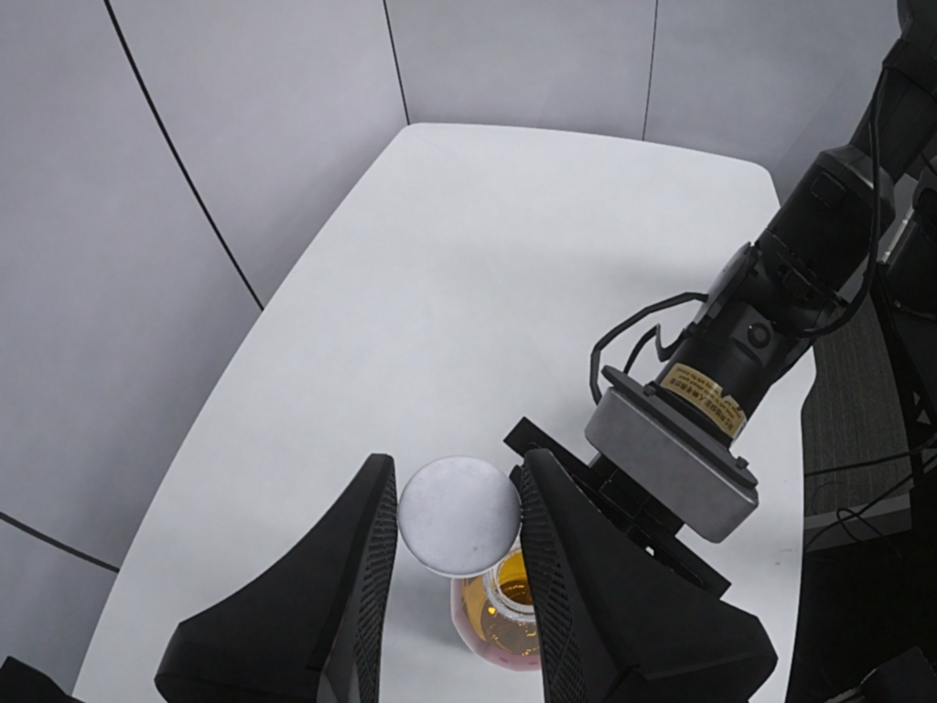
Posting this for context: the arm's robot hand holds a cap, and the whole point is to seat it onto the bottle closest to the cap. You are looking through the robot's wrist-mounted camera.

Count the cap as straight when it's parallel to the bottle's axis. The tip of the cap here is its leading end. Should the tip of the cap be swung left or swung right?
It should be swung right.

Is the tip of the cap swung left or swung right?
It's swung left.

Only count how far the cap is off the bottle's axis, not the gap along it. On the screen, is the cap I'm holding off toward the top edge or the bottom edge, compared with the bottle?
top

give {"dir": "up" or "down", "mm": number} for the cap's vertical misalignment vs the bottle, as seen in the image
{"dir": "up", "mm": 10.5}

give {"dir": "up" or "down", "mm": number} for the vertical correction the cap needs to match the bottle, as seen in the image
{"dir": "down", "mm": 10.5}

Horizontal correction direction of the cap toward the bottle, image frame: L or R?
R

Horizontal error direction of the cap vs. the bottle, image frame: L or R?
L

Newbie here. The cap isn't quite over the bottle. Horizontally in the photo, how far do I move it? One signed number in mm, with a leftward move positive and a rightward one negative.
-18.1 mm

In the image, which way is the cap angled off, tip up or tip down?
Tip up
